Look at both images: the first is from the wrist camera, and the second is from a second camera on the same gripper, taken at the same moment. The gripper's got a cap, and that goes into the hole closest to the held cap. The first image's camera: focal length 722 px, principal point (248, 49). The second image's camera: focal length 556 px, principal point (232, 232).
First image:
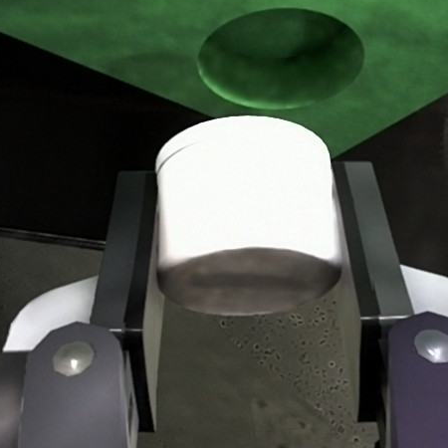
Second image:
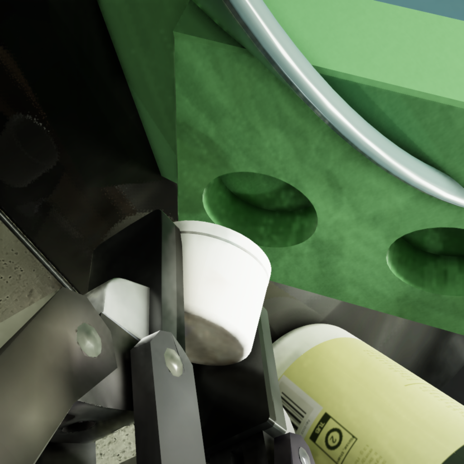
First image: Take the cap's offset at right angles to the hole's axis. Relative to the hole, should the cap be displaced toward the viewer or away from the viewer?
Toward the viewer

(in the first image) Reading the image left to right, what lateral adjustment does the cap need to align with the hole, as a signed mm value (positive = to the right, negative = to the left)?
+8 mm

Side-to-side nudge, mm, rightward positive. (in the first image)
8 mm
